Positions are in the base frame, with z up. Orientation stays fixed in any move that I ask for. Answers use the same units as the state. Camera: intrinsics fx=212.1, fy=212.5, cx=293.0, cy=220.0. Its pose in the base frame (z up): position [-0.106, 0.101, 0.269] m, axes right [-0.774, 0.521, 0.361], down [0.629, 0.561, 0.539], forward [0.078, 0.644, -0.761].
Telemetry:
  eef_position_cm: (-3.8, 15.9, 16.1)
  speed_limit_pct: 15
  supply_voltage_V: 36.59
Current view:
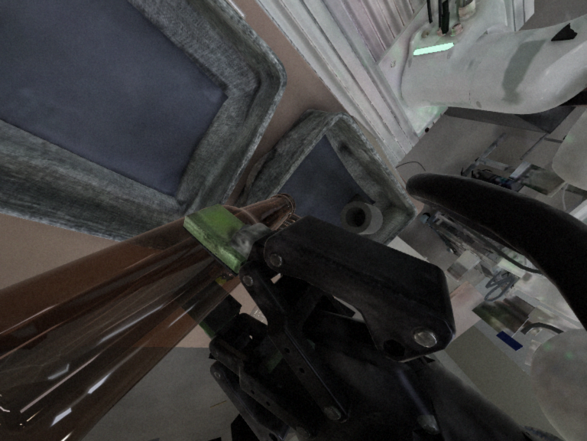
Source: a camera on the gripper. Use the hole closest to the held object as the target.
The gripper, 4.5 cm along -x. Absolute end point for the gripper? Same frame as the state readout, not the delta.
(-8.3, 15.9, 16.1)
